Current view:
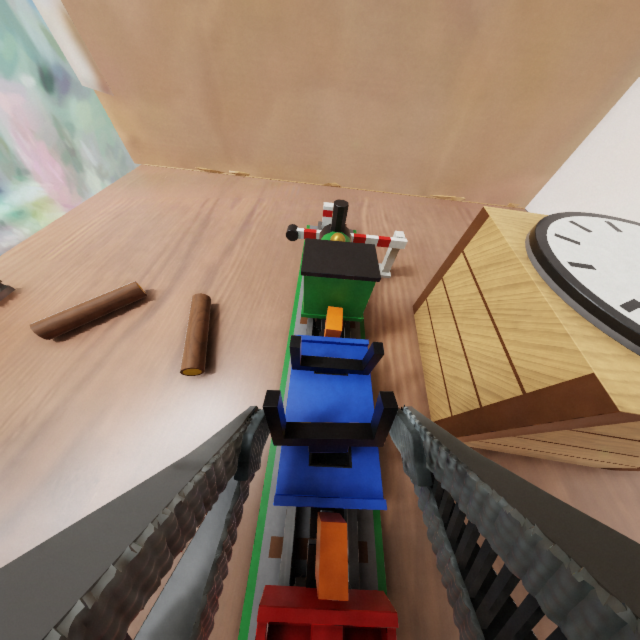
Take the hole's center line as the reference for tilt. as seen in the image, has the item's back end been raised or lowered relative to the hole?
it's been raised.
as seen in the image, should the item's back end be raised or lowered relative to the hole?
it should be lowered.
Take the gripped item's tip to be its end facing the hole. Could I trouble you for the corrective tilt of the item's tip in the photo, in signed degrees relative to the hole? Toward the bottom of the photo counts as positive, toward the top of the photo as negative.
-19.5°
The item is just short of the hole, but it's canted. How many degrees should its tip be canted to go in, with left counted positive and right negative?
+3.9°
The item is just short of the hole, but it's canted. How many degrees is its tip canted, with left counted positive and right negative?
-3.9°
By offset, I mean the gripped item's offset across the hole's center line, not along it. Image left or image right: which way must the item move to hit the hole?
Image right
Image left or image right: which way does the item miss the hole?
Image left
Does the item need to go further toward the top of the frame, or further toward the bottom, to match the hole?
Further toward the bottom
